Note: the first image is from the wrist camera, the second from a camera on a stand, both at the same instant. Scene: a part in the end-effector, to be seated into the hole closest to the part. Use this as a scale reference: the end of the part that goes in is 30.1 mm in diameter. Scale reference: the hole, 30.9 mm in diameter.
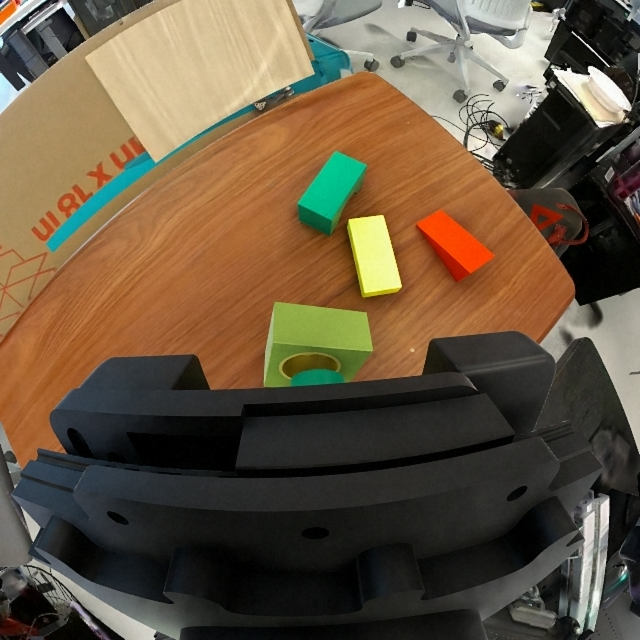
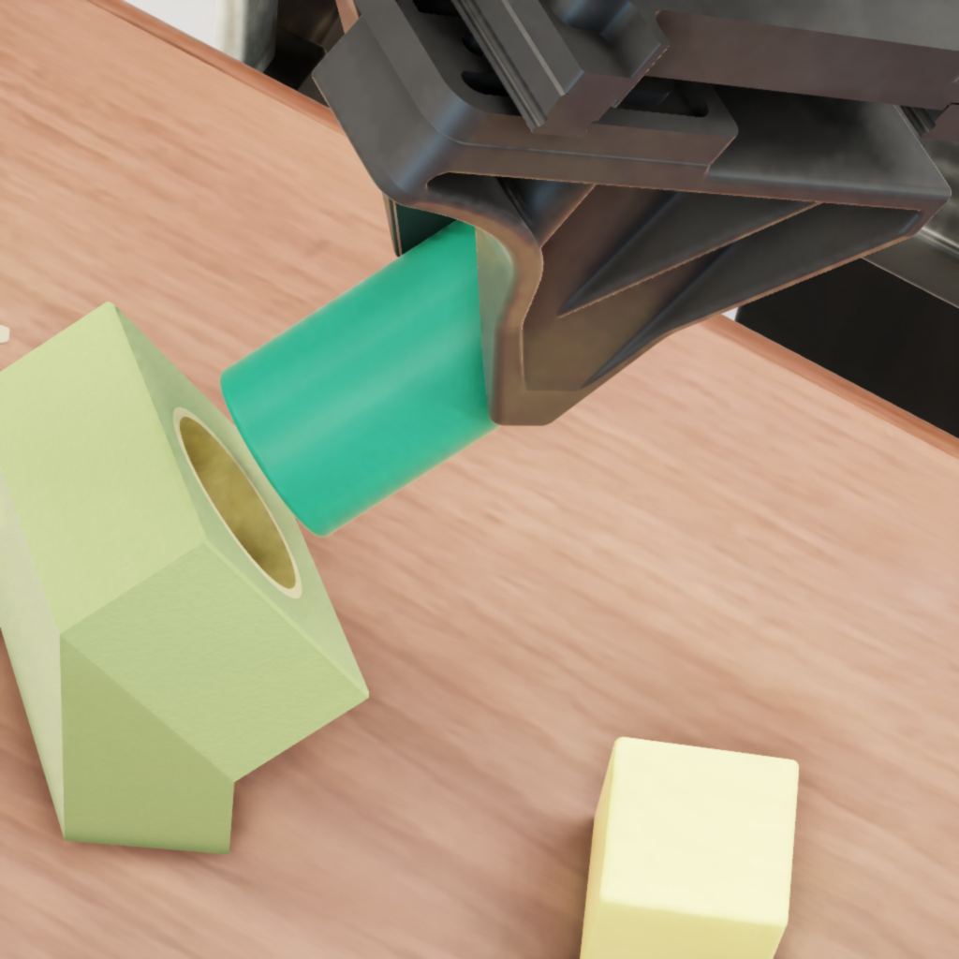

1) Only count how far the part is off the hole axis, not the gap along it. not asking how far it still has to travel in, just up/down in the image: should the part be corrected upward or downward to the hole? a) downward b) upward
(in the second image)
a
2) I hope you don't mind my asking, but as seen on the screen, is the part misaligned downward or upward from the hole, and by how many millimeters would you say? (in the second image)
Upward, 3 mm
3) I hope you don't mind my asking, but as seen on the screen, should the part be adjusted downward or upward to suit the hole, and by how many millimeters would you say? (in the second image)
Downward, 3 mm
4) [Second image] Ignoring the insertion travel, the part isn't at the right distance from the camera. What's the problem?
It's too far from the camera.
